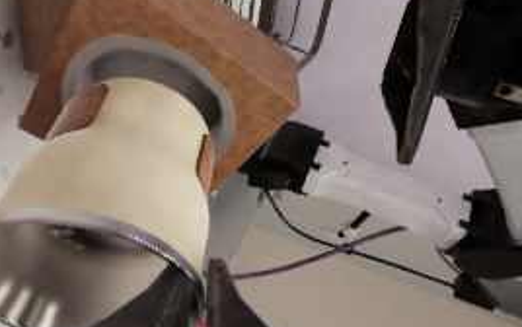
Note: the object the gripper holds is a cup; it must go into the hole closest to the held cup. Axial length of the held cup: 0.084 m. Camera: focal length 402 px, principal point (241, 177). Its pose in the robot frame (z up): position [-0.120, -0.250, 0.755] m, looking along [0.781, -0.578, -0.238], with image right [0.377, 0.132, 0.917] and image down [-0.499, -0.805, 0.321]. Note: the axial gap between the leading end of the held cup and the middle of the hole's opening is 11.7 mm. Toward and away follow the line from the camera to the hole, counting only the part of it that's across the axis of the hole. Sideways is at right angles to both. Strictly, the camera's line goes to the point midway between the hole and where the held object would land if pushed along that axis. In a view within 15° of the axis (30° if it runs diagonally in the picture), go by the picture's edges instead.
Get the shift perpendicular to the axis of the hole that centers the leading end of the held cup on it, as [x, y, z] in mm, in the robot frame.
[-0.2, 4.0, 1.0]
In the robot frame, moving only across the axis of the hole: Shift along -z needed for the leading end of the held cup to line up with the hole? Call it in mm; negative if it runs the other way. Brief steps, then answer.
Move right ≈ -0.4 mm, along [0.36, -0.32, 0.88]
Move farther from the camera ≈ -4.1 mm, along [0.00, -0.94, -0.35]
z: -0.4 × 0.88 + -4.1 × -0.35 = 1.1 mm
Final answer: -1.1
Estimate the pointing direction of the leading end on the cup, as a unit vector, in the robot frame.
[0.93, 0.14, -0.35]
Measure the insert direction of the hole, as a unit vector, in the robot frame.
[0.93, 0.13, -0.34]
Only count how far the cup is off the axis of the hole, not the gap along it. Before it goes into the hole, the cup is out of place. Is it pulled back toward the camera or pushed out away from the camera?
Pushed out
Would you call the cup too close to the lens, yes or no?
No
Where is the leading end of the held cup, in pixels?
(142, 137)
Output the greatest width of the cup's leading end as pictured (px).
142 px
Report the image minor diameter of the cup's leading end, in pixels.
104 px
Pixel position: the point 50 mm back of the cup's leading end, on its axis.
(112, 218)
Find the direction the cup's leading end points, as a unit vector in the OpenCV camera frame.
[0.05, -0.68, 0.73]
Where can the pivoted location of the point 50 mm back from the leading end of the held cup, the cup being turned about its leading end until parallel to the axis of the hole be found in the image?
(110, 217)
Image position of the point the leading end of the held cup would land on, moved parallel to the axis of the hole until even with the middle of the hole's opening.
(148, 123)
